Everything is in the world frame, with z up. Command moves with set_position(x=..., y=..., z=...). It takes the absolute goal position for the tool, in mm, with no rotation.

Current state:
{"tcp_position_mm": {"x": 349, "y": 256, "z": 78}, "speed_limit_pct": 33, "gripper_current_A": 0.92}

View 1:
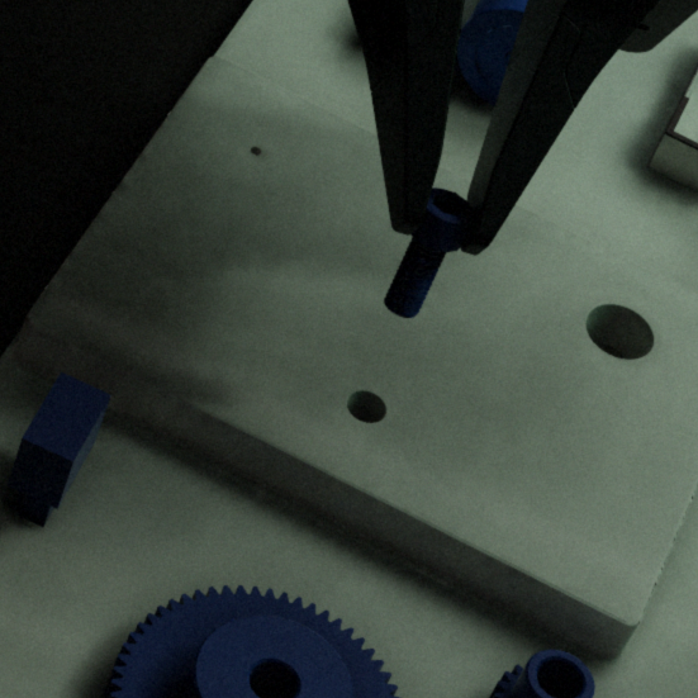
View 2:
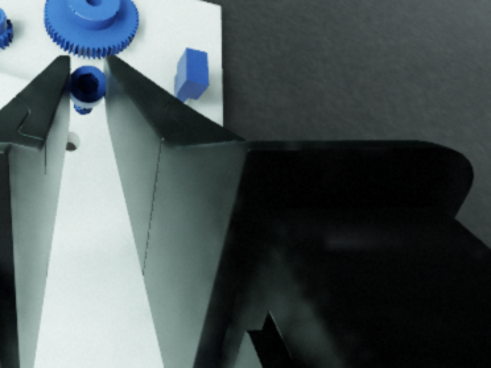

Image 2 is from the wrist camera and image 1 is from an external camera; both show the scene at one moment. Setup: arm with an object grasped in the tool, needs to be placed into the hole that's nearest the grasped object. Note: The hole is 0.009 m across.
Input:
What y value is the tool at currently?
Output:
256 mm
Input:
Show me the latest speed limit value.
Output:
33%
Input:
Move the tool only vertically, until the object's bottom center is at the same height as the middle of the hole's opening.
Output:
set_position(x=349, y=256, z=43)
